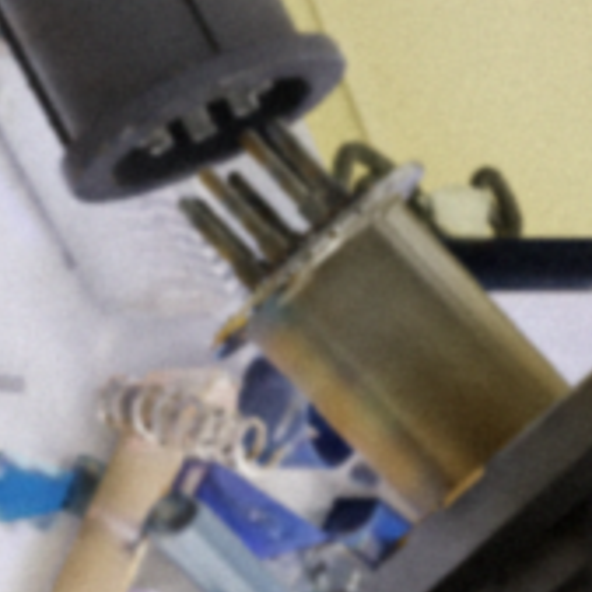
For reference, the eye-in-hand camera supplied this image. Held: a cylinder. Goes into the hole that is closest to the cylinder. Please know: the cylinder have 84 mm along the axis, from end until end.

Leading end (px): (225, 162)
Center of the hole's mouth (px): (212, 132)
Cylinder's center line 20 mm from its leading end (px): (363, 309)
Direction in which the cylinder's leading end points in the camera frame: [-0.67, -0.73, -0.12]
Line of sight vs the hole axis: 77°
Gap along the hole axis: 2.7 mm
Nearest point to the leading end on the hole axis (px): (225, 156)
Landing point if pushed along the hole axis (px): (212, 138)

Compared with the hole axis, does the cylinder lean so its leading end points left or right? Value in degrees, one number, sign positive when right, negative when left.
-16

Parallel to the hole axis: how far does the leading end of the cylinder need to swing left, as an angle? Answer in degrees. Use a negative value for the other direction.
-16

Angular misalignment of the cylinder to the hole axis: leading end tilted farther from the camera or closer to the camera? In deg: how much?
1° closer

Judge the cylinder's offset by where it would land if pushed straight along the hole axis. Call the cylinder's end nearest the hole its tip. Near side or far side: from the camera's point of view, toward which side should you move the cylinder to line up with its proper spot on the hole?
Near side

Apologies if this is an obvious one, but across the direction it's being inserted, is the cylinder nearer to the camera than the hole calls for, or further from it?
further
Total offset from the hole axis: 2.3 mm
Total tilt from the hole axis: 16°
